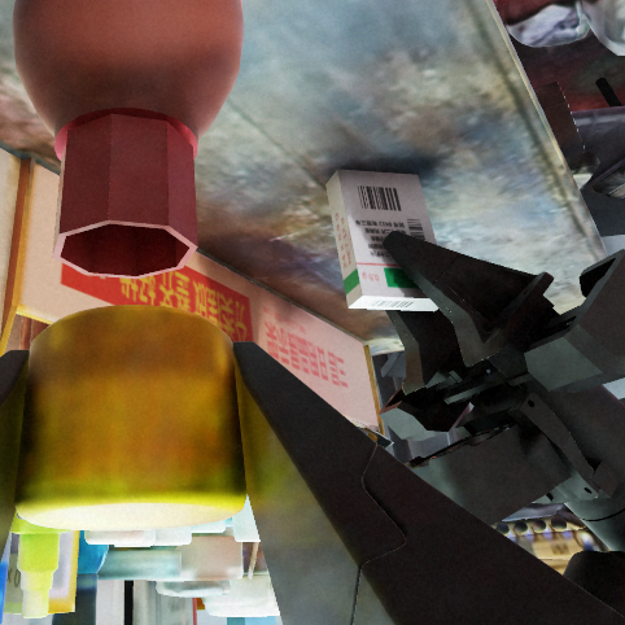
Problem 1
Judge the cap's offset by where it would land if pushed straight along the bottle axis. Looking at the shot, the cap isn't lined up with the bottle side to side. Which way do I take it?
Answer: Left
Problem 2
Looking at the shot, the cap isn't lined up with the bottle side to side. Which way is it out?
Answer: Right
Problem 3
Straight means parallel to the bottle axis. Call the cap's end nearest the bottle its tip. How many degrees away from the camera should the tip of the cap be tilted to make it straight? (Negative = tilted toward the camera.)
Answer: -4°
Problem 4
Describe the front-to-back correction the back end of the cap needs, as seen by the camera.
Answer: Leaning away from the camera
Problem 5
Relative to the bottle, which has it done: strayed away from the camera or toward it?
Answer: toward
